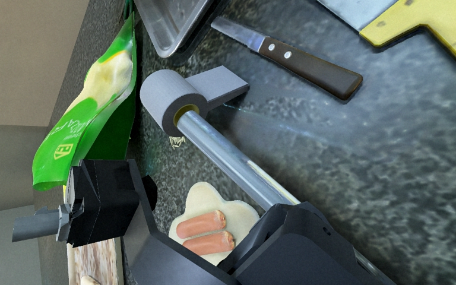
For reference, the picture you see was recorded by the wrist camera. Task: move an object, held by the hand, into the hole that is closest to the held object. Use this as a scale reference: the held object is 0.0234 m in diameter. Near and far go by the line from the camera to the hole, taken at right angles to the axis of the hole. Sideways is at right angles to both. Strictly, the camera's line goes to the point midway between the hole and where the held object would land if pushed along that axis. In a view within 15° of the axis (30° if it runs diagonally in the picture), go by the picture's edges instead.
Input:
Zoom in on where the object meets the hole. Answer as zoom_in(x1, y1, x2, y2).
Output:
zoom_in(120, 70, 240, 190)
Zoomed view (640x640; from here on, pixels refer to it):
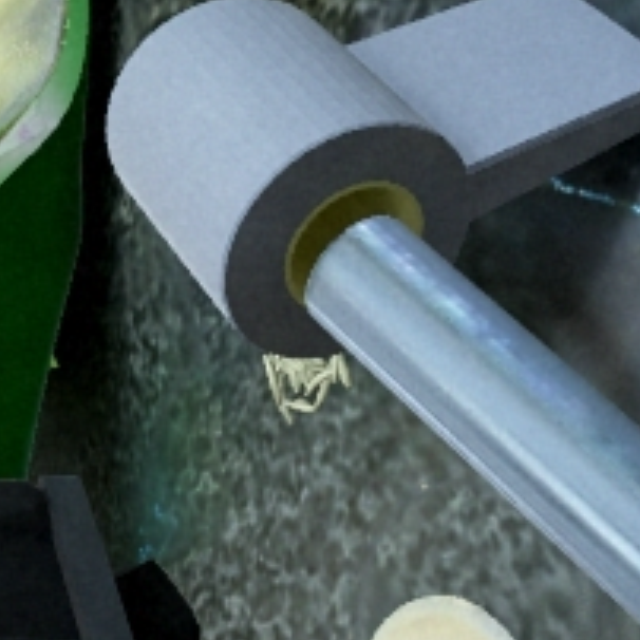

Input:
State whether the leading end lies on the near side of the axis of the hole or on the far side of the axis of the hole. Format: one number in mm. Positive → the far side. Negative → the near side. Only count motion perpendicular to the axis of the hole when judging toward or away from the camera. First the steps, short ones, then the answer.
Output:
Leading end at x=356, y=268, hole at x=356, y=249
Gap along the axis ≈ 14.1 mm
Pushed straight in, it lands at x=317, y=225
Its miss has a component of 43.8 px to the near side
Scale that way ≈ 3.67 px/mm
Offset = 43.8 / 3.67 = 11.9 mm
Final answer: -11.9

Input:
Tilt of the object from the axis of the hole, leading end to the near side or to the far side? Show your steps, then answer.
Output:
If it were straight, the object would be seen about 49° from end-on
It's seen about 59° from end-on
Its tail end leans 59 - 49 = 10° to the far side, so its leading end points to the near side
Final answer: Near side

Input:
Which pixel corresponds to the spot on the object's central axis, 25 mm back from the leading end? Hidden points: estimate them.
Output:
x=450, y=352

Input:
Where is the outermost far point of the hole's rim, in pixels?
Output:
x=388, y=284

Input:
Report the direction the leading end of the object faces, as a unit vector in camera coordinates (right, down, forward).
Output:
[-0.72, -0.62, 0.30]

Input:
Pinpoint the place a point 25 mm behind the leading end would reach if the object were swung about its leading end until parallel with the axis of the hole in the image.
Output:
x=432, y=351
